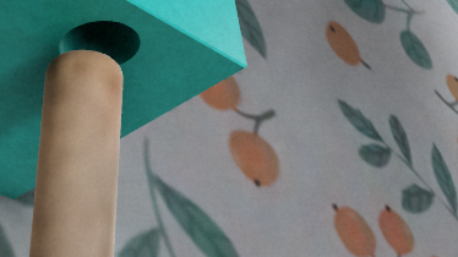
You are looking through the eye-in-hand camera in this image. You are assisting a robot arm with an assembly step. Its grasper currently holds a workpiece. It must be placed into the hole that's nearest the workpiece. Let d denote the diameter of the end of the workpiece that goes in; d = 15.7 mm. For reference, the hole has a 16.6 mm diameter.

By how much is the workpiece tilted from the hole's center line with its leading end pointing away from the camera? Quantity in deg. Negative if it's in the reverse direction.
-6
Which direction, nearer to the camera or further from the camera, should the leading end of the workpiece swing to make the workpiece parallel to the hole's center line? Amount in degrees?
further, 6°
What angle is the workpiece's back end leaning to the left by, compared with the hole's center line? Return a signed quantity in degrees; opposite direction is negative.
+8
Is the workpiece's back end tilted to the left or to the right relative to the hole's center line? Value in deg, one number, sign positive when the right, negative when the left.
-8
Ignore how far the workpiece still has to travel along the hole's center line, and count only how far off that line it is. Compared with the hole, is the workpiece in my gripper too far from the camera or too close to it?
It's too far from the camera.
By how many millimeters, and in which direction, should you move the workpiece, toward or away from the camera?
1.9 mm toward the camera
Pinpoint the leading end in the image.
(85, 58)
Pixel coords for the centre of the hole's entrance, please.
(99, 46)
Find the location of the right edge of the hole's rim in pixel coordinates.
(140, 42)
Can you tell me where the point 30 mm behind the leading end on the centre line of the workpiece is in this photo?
(75, 195)
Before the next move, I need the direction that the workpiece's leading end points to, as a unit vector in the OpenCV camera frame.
[0.07, -0.92, 0.38]
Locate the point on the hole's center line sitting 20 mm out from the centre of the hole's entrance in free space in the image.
(107, 130)
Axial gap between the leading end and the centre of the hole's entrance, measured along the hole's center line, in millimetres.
1.3 mm
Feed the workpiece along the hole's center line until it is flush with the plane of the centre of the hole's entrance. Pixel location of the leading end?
(85, 53)
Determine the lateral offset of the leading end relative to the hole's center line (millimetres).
3.6 mm
